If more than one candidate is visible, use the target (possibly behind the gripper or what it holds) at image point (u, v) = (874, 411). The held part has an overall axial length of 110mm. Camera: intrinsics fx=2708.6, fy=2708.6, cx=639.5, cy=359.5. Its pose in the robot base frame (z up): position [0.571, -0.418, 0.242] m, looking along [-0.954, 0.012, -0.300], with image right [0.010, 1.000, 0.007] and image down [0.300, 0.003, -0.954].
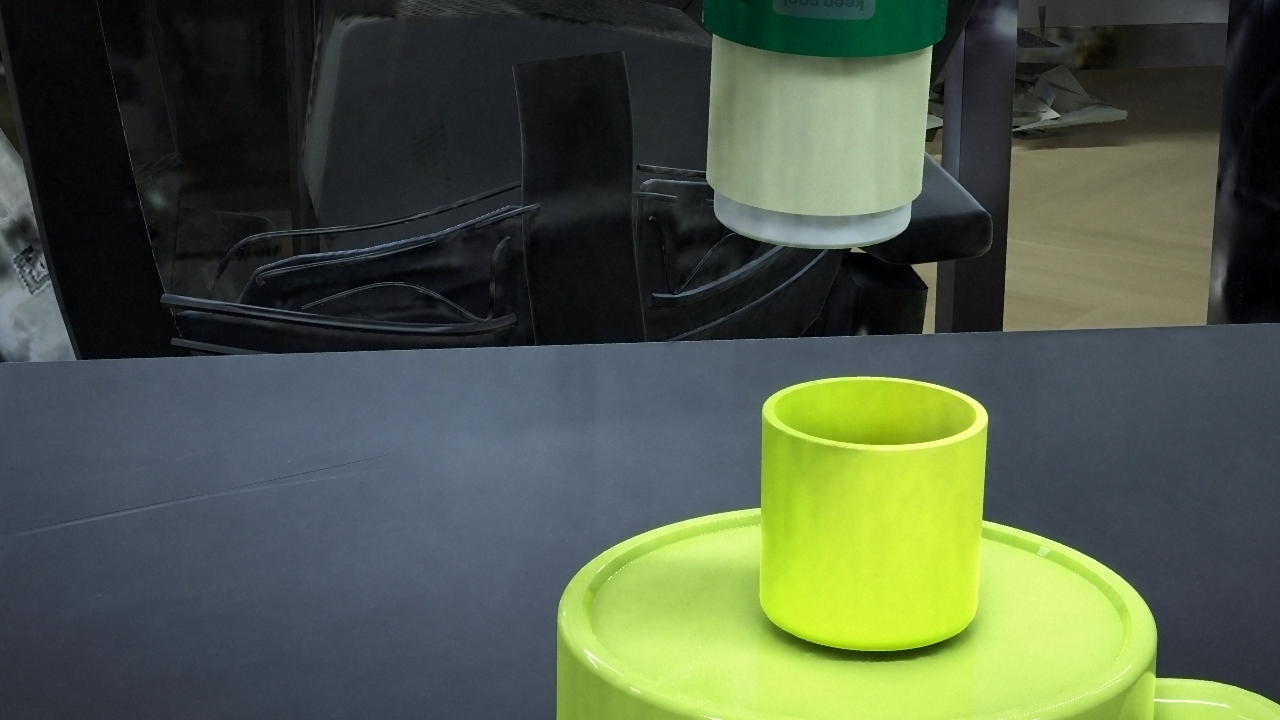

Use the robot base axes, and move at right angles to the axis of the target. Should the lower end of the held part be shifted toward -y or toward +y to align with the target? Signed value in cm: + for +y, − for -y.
1.08
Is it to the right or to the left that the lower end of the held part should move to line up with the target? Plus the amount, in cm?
Right, 0.90 cm
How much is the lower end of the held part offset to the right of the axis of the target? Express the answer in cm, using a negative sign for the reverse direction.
-0.90
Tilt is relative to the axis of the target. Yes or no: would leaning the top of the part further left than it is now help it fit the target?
yes
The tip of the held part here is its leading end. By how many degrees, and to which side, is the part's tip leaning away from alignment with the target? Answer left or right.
2 degrees, left
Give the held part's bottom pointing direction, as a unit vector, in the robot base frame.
[-0.07, -0.03, -1.00]
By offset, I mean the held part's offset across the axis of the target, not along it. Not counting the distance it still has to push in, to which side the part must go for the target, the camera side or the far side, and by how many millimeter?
To the far side, 20.2 mm.
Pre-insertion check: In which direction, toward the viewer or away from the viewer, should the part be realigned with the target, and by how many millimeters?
Away from the viewer, 20.2 mm
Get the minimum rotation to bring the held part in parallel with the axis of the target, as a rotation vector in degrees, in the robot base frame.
[2, -4, 0]
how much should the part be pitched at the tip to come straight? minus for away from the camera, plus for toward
+4°
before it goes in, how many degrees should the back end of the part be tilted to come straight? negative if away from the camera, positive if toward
-4°
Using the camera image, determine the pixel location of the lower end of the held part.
[811, 218]
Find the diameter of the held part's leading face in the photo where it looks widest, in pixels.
196 px
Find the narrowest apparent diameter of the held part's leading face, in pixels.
63 px
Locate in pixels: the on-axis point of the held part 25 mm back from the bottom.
[823, 25]
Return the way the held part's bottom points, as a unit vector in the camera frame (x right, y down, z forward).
[-0.03, 0.93, 0.37]
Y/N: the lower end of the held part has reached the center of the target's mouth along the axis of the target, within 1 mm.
No
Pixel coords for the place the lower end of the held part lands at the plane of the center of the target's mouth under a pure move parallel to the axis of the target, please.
[805, 458]
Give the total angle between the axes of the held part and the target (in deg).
5°
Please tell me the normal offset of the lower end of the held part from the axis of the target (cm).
2.21 cm
